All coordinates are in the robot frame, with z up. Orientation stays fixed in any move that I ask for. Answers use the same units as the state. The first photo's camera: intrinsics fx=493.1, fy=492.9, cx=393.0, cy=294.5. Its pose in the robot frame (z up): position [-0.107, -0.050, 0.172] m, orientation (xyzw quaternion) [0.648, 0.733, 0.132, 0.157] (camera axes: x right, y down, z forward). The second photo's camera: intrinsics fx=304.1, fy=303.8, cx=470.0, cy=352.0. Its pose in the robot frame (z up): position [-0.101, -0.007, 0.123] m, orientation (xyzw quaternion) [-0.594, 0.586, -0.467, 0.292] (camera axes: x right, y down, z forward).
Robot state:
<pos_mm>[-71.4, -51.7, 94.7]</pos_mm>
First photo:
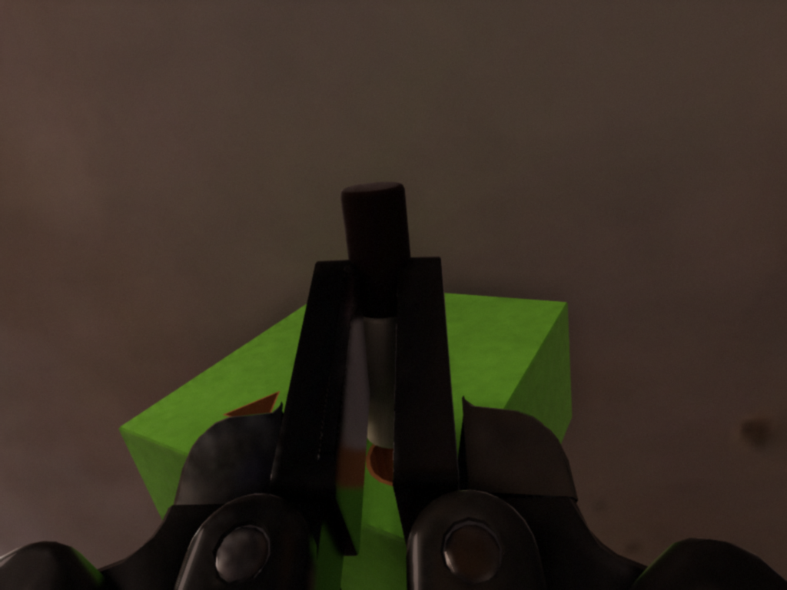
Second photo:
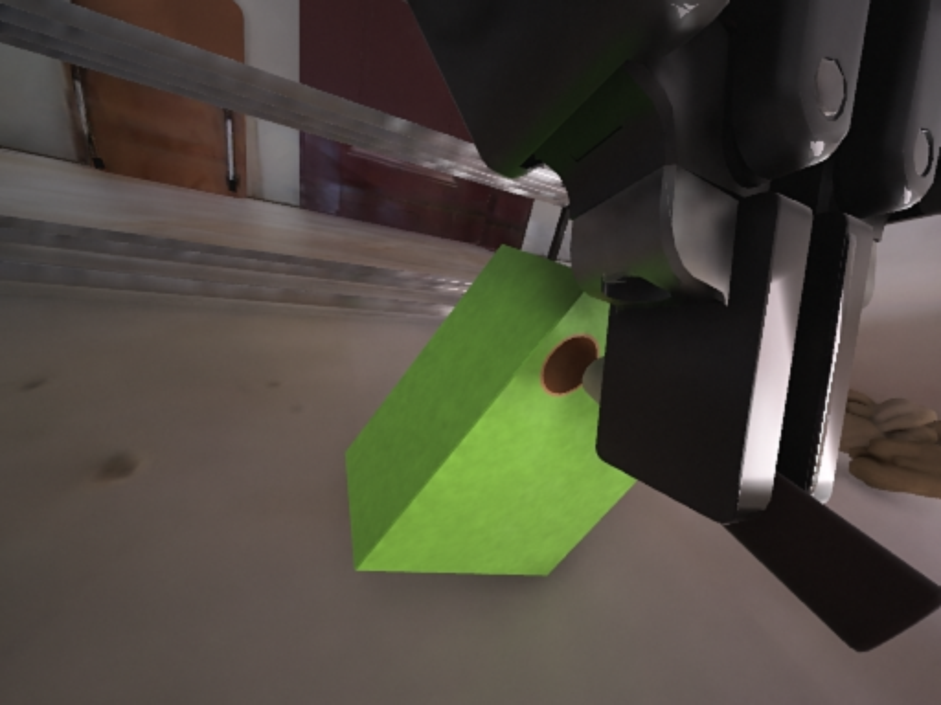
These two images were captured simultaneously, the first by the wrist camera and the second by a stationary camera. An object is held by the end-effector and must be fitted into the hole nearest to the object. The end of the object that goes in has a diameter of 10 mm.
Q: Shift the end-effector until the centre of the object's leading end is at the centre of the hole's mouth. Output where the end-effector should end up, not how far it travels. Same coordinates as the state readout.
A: [-65.4, -47.9, 92.9]
